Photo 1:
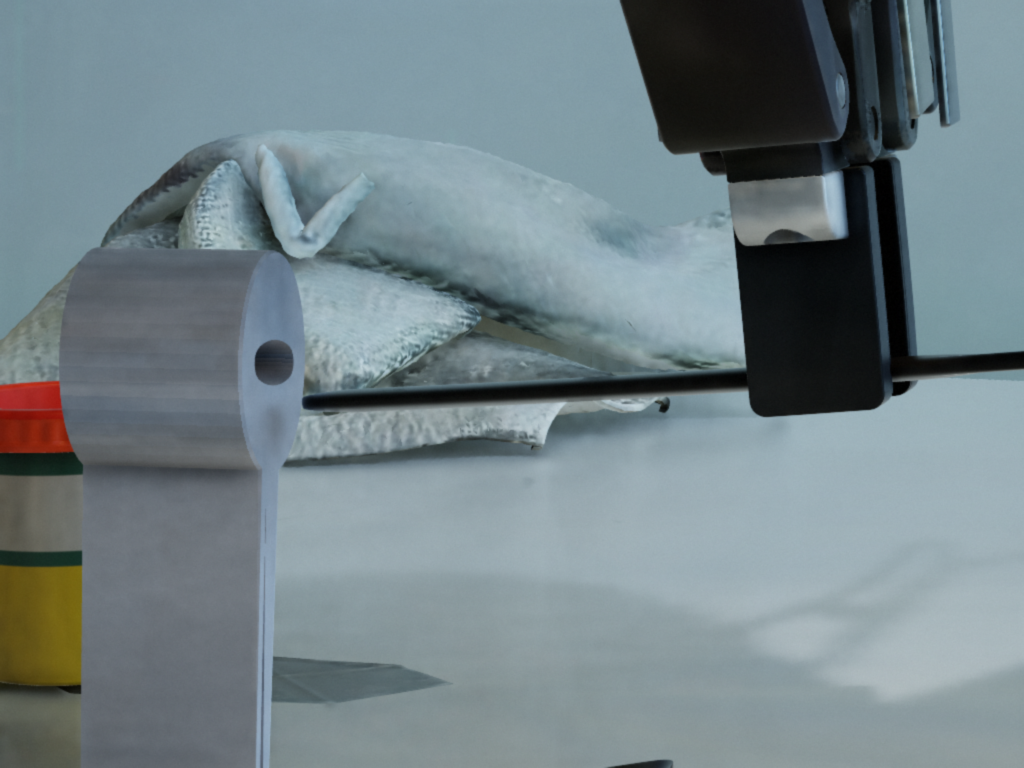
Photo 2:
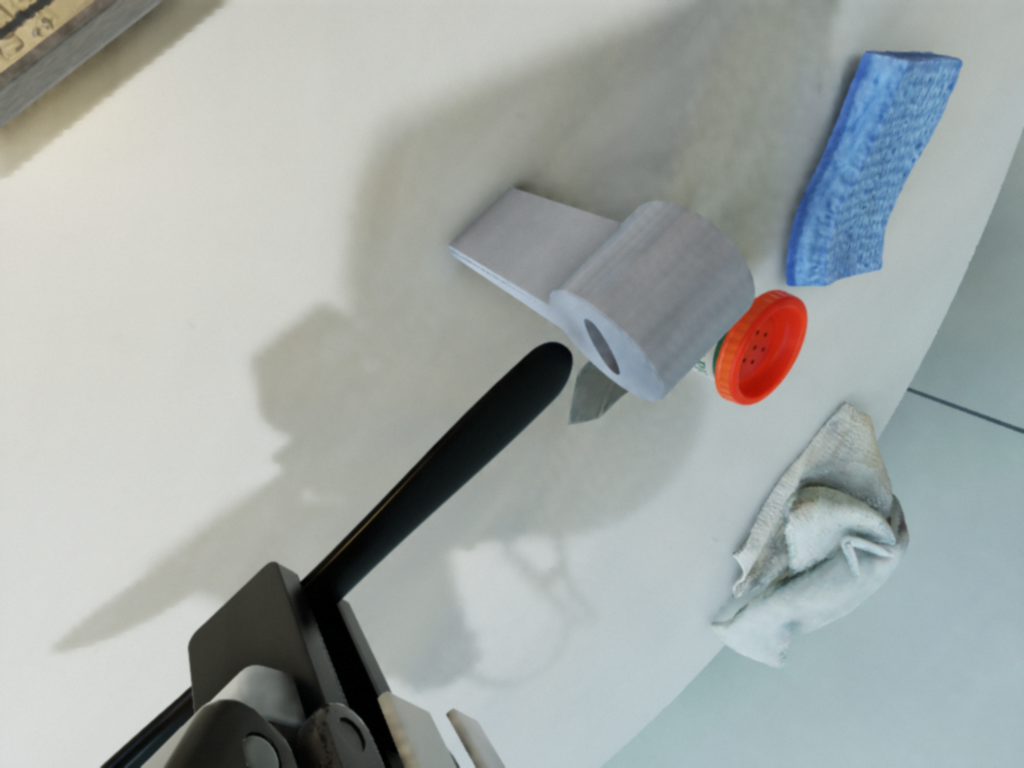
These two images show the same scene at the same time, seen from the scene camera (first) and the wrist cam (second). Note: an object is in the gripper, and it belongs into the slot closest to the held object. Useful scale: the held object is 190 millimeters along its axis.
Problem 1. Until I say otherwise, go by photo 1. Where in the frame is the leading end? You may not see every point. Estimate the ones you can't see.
(306, 402)

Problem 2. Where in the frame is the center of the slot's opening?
(274, 362)

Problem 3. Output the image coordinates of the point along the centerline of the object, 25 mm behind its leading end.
(445, 394)

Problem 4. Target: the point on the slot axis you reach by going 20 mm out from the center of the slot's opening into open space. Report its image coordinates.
(389, 365)

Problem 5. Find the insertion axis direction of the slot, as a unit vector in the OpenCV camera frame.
[-0.98, -0.02, 0.22]

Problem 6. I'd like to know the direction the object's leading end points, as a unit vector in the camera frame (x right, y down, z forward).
[-0.94, 0.06, 0.35]

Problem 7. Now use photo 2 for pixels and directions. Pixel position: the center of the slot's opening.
(602, 348)

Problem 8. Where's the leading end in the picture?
(569, 352)

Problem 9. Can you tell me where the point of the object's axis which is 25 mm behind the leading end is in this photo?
(499, 419)

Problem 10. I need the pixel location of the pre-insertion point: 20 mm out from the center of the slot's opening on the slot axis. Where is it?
(546, 405)

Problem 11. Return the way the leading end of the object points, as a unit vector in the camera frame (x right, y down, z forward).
[0.71, -0.67, 0.24]

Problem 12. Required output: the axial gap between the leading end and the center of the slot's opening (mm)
5.8

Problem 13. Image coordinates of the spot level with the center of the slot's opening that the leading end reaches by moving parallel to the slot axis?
(584, 336)

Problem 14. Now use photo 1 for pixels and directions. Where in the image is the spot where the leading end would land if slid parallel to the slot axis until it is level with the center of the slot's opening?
(273, 402)

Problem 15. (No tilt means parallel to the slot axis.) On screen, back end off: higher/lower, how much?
Higher, 5°

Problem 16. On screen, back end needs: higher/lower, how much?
Lower, 5°

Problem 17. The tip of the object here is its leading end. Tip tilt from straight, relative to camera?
8° away from the camera.
